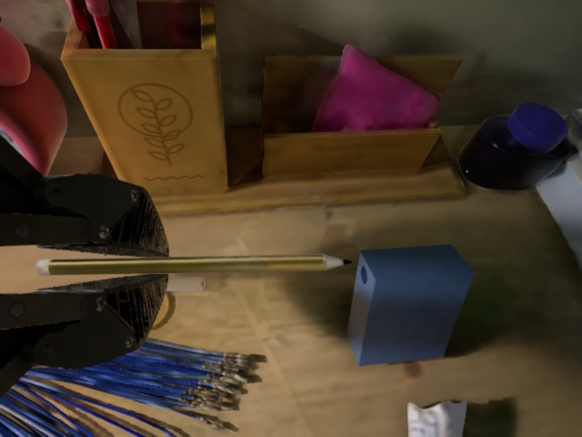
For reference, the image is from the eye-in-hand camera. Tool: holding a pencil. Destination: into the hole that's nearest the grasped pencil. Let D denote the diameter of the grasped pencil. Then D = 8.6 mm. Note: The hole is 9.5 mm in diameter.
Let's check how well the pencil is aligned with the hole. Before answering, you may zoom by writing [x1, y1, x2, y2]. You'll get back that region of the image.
[290, 220, 390, 320]
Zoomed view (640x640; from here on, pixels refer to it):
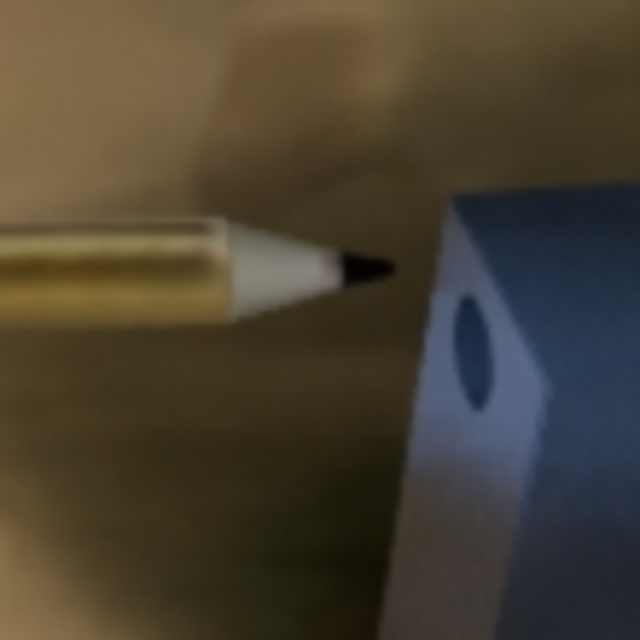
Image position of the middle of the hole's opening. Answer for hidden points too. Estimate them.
[472, 352]
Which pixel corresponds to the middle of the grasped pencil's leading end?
[397, 268]
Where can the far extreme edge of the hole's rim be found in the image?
[454, 353]
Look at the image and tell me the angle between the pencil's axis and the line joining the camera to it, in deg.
79
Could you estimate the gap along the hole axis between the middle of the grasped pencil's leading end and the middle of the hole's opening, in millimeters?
5.0
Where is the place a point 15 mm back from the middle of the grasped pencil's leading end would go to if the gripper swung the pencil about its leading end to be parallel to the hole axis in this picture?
[222, 281]
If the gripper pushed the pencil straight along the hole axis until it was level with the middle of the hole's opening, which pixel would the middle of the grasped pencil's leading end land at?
[455, 264]
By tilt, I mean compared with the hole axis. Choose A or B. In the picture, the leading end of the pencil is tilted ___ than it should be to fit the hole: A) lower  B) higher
A
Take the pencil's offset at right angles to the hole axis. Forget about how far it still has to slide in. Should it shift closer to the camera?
Yes
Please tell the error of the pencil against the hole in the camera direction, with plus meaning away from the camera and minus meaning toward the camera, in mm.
+2.3 mm
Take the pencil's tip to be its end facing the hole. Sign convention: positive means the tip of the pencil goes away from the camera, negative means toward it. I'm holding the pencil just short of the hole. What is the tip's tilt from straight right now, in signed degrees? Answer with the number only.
-6
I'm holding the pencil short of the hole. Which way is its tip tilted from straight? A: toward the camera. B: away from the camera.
A
